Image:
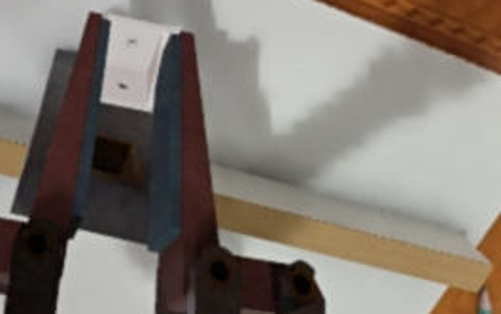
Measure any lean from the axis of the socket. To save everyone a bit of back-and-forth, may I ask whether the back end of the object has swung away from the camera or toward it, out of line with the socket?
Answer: Toward

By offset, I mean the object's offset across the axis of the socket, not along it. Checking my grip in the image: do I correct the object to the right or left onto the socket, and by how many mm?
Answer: Right, 1.9 mm
